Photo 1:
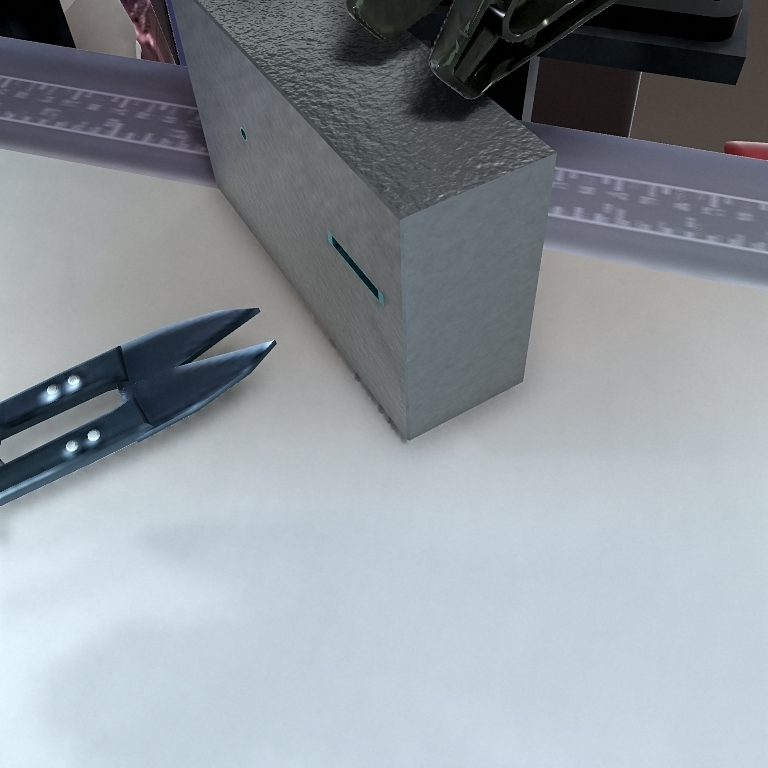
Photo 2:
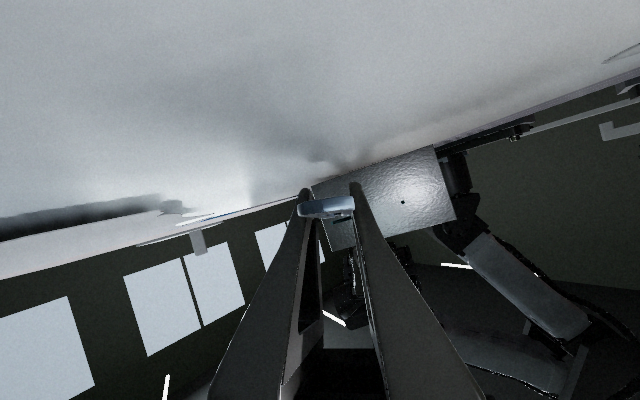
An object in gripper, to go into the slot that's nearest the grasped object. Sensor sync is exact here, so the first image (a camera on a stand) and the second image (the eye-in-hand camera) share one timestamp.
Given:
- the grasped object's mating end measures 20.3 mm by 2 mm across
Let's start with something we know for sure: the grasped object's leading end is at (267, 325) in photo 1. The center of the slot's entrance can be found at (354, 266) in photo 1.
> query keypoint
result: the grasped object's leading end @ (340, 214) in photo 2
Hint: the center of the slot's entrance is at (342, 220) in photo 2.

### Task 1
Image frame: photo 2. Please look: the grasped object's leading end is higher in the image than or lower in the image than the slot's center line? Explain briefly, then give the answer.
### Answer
Leading end at (340, 214), slot at (342, 220)
Gap along the axis ≈ 22.3 mm
Pushed straight in, it lands at (342, 211)
Its miss has a component of 8.4 px toward the top of the picture
Scale that way ≈ 0.97 px/mm
Offset = 8.4 / 0.97 = 8.7 mm
So: Higher
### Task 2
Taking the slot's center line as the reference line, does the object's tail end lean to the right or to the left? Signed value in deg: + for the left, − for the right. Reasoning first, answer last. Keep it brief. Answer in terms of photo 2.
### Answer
Leading end at (340, 214)
50 mm back along its center line: (336, 212)
If it were straight, that would be at (332, 226)
The difference has a component of 3.3 px to the right
At about 1.51 px/mm, that's 3.3 / 1.51 = 2.2 mm
Its tail end leans asin(2.2 / 50) = 3° that way, so its leading end points to the left
So: -3
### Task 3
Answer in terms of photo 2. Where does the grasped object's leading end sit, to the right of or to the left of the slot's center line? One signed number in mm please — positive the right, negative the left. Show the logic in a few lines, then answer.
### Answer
Leading end at (340, 214), slot at (342, 220)
Gap along the axis ≈ 22.3 mm
Pushed straight in, it lands at (342, 211)
Its miss has a component of 0.7 px to the left
Scale that way ≈ 0.98 px/mm
Offset = 0.7 / 0.98 = 0.7 mm
So: -0.7
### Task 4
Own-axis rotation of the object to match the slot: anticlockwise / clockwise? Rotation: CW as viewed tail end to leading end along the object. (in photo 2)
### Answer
Anticlockwise
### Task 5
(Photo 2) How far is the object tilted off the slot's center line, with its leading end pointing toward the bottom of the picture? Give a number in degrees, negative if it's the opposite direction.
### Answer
10
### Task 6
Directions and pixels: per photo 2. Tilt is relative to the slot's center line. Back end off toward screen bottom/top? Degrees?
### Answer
Toward screen top, 10°
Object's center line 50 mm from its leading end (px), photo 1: (64, 424)
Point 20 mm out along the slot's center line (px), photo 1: (275, 301)
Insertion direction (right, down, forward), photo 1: [0.86, -0.42, 0.29]
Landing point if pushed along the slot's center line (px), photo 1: (352, 287)
